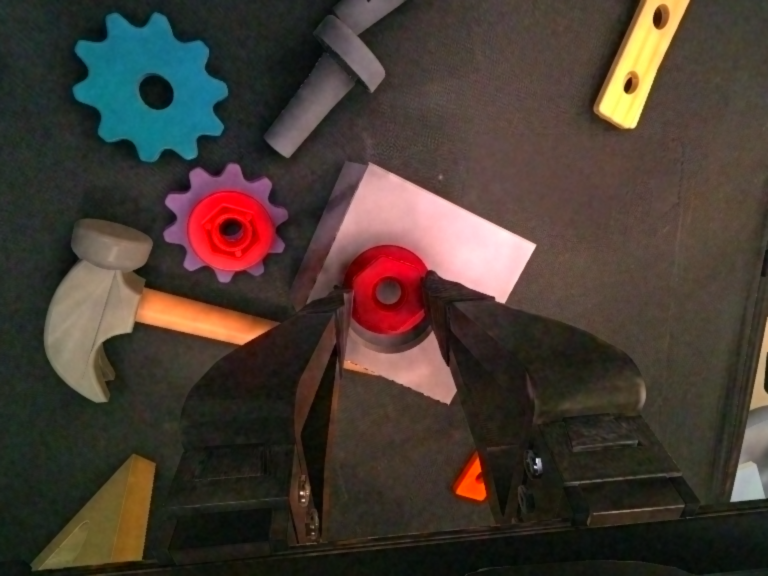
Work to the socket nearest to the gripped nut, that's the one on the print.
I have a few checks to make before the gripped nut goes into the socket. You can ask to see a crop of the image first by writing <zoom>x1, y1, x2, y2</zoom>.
<zoom>220, 170, 490, 440</zoom>
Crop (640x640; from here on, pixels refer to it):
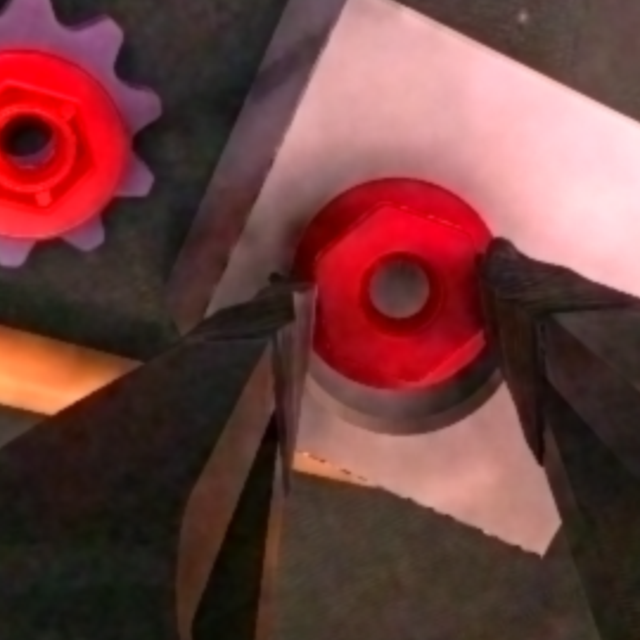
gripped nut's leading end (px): (397, 284)
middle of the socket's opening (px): (403, 323)
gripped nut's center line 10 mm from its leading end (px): (399, 291)
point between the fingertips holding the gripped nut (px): (394, 276)
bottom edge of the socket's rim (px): (403, 435)
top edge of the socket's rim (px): (404, 206)
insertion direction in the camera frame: [-0.03, -0.21, 0.98]
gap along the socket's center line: 0.17 cm
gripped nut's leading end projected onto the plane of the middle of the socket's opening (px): (396, 281)
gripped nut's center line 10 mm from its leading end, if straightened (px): (399, 298)

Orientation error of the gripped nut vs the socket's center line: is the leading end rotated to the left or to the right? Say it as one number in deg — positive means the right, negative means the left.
0

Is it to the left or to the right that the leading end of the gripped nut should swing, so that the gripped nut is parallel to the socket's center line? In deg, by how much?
0 deg

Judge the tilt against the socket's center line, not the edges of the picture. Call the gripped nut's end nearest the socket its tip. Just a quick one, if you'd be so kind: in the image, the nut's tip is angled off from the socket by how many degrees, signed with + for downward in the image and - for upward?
+6°

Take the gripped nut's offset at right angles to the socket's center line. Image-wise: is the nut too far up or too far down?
Too far up
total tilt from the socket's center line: 6 deg
